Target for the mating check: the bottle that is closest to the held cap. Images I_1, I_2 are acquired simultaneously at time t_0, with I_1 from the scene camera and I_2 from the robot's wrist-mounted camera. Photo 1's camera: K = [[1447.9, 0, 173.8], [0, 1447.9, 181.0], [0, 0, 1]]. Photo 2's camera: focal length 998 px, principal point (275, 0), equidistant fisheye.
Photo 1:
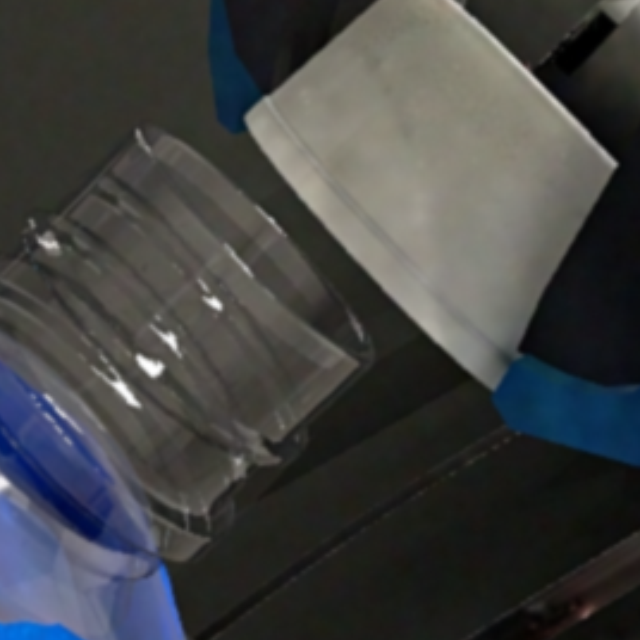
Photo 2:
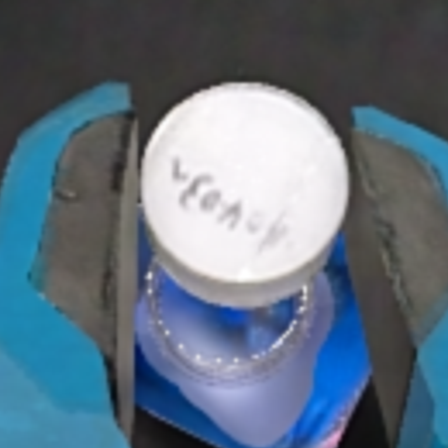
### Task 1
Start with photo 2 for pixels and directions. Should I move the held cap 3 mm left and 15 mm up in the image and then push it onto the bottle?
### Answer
Not yet. That move goes the wrong way. Shift the held cap 3 mm left and 15 mm down in the image. Then push it straight on.
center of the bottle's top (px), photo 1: (259, 235)
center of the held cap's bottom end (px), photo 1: (376, 254)
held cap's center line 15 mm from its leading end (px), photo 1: (480, 157)
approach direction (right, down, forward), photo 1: [-0.70, 0.69, 0.17]
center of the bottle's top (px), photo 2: (227, 286)
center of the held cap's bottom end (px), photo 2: (242, 209)
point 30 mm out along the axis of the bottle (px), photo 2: (226, 265)
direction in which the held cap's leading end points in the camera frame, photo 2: [-0.04, 0.42, 0.90]
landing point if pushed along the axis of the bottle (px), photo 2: (242, 215)
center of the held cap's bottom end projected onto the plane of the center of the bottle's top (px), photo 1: (337, 291)
